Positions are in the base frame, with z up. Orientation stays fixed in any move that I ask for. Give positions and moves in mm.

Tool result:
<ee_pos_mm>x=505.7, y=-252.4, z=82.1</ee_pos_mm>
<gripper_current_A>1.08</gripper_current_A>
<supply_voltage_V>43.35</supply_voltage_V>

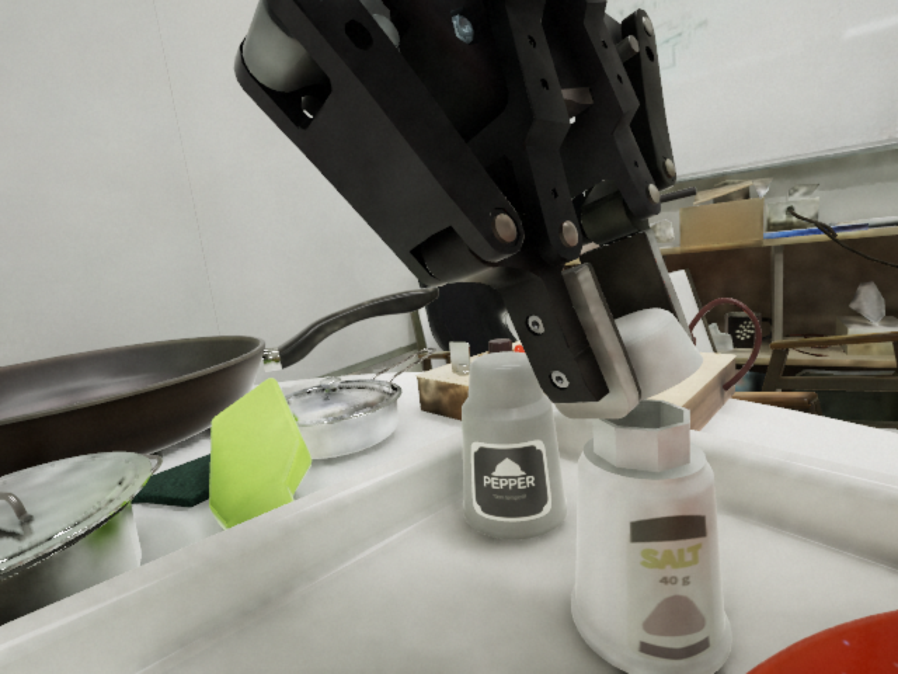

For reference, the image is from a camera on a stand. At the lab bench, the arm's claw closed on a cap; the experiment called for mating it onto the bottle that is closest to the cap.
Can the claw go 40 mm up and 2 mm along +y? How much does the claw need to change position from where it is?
x=0.0, y=2.0, z=40.0
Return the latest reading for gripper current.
1.08 A
